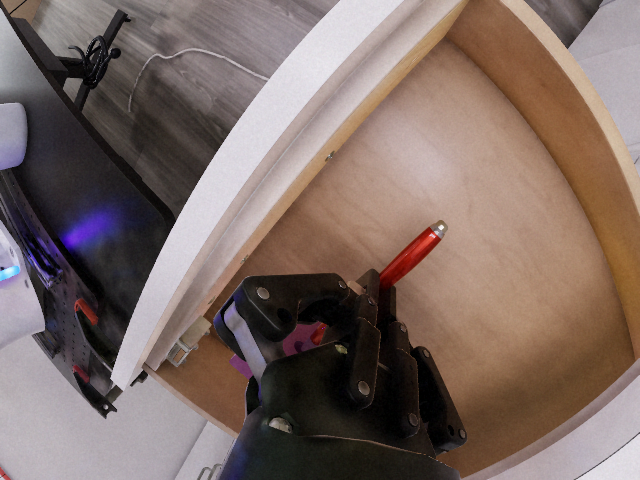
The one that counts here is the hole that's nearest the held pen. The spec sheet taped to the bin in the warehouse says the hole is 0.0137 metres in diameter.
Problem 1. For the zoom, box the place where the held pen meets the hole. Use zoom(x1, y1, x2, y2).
zoom(270, 290, 370, 390)
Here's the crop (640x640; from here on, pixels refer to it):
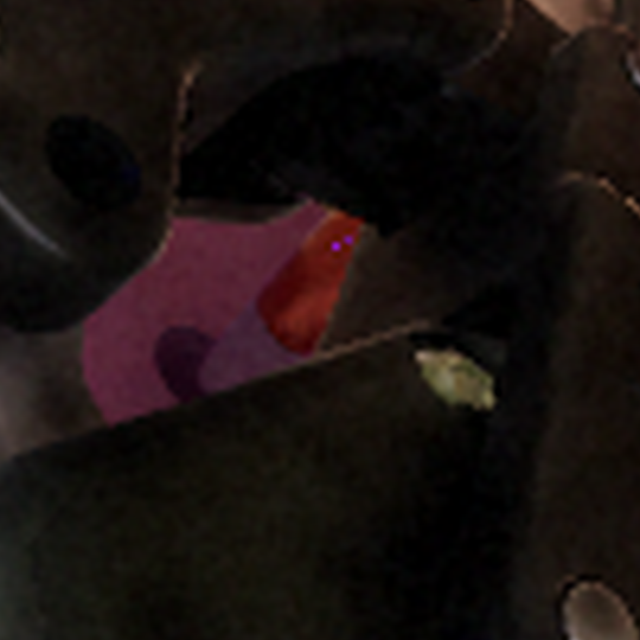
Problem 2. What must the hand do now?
Shift the held pen 1.7 mm up in the image and 3.3 mm away from the camera. Then slide it straight in.
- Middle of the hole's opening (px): x=201, y=373
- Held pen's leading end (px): x=210, y=384
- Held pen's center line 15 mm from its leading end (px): x=290, y=320
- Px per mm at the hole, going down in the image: 8.2
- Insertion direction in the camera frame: [-0.64, 0.68, 0.36]
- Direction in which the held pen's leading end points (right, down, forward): [-0.64, 0.68, 0.36]
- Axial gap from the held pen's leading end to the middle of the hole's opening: 2.6 mm
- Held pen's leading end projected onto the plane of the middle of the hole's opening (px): x=196, y=394
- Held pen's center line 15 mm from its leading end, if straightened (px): x=290, y=321
